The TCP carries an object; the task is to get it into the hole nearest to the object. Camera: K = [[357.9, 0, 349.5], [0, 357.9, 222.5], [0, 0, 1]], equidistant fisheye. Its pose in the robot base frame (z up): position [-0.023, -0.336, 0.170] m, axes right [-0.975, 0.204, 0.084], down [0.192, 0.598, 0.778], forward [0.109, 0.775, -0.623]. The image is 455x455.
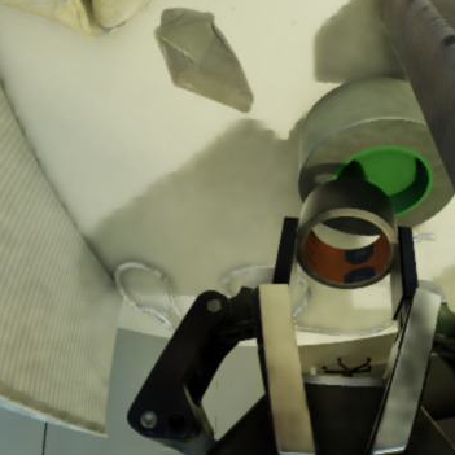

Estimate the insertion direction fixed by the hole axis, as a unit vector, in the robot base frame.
[0.00, 0.00, -1.00]
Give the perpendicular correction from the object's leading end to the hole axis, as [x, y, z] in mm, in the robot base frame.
[-19.6, 4.4, 0.0]
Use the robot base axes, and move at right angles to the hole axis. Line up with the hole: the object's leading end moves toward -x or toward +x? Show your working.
Move to the right ≈ 19.8 mm, along [-1.00, 0.07, 0.00]
Move further from the camera ≈ 3.0 mm, along [0.07, 1.00, 0.00]
x: 19.8 × -1.0 + 3.0 × 0.07 = -19.6 mm
Answer: -x
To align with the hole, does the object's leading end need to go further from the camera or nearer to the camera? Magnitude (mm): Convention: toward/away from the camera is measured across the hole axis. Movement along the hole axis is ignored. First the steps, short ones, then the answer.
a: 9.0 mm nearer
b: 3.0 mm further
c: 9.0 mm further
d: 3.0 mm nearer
Leading end at [348, 219], hole at [382, 186]
Gap along the axis ≈ 21.0 mm
Pushed straight in, it lands at [345, 188]
Its miss has a component of 3.9 px nearer to the camera
Scale that way ≈ 1.31 px/mm
Offset = 3.9 / 1.31 = 3.0 mm
Answer: b
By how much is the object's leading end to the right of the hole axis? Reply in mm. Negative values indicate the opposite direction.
-19.8
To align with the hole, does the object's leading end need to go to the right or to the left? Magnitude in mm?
right, 19.8 mm
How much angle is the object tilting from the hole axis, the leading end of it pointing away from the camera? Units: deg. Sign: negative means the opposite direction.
16
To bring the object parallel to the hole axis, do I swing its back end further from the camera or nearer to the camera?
further
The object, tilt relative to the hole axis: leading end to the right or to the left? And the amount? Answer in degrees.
right, 3°
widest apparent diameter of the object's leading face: 93 px
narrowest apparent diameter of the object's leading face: 77 px
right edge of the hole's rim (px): [429, 179]
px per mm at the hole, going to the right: 1.9
